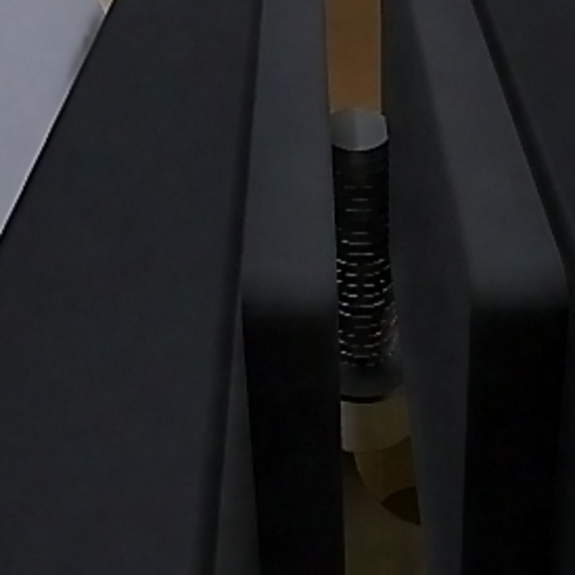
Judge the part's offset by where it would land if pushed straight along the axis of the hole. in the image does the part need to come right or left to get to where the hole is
right
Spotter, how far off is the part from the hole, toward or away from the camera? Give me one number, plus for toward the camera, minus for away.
-2 mm
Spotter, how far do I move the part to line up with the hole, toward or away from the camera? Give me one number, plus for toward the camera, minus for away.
+2 mm
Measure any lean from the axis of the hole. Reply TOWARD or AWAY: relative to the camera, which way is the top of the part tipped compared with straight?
AWAY
